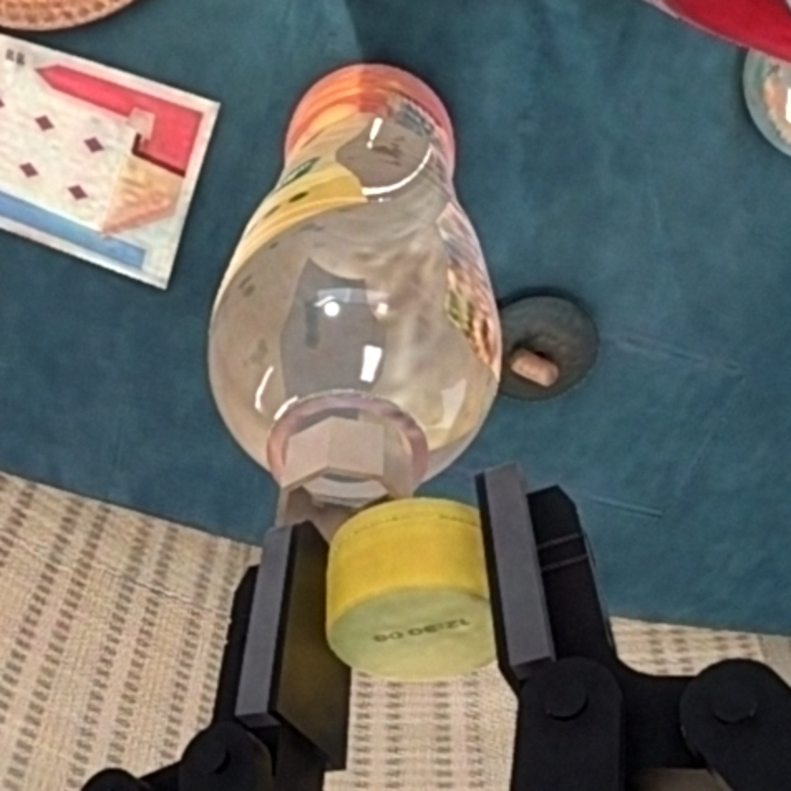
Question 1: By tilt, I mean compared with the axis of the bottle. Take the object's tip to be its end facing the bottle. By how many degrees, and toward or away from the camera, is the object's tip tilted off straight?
4 degrees, toward the camera.

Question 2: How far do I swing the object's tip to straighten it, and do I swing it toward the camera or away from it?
4°, away from the camera

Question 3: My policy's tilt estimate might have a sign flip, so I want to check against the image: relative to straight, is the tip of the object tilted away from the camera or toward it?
The tip is tilted toward the camera.

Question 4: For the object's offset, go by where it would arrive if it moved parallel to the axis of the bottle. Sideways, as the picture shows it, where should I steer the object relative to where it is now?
Further left

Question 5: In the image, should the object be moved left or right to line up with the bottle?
Left
